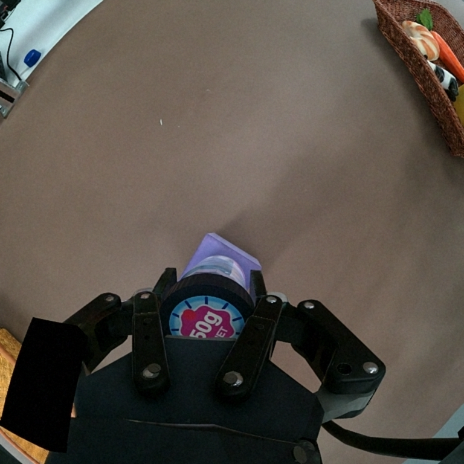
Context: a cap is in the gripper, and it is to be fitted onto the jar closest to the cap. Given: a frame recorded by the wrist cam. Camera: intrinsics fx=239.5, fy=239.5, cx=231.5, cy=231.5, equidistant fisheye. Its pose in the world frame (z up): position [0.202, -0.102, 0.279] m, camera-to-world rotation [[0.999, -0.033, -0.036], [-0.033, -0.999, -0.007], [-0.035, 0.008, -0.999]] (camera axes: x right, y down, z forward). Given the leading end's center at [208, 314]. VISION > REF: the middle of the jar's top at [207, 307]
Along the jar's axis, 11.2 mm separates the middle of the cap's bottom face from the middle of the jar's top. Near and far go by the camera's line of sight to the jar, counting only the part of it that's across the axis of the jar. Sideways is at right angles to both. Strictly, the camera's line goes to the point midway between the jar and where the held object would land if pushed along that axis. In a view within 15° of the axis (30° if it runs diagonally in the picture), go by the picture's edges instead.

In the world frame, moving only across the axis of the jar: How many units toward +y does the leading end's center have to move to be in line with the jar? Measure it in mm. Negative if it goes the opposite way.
1

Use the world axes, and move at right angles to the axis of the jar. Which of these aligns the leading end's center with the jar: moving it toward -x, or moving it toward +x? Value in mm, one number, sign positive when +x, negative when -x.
-2

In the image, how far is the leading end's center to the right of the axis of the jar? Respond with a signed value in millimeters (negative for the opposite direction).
2

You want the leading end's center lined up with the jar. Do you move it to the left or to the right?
left

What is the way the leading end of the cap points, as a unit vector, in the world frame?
[-0.02, 0.22, -0.97]

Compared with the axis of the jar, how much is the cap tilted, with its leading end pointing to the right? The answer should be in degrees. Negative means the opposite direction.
-6

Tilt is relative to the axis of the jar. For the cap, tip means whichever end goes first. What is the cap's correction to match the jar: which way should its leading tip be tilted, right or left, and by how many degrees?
Right, 6 degrees

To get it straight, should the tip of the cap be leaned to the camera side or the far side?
Lean it 11° to the far side.

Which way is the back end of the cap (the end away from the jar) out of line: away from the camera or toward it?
Away from the camera

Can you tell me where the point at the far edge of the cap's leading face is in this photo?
[195, 346]

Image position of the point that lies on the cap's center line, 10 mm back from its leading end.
[207, 324]

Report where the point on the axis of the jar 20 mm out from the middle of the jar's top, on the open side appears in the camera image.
[202, 319]

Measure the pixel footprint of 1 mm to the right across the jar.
1.7

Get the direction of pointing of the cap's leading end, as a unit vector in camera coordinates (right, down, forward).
[0.01, -0.23, 0.97]

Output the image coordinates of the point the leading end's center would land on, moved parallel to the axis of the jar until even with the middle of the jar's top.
[211, 308]
